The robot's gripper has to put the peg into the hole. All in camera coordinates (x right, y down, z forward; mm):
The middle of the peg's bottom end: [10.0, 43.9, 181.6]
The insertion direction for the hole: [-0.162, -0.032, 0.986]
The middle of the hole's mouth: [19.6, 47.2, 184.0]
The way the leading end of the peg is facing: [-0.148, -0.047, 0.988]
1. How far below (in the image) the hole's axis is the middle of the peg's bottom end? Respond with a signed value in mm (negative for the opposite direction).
-3.4
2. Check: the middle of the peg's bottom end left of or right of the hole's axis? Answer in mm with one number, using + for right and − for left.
-9.9
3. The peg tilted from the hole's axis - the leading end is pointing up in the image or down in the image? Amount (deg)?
Up, 1 deg
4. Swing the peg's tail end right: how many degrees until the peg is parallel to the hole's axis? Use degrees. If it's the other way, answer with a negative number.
1
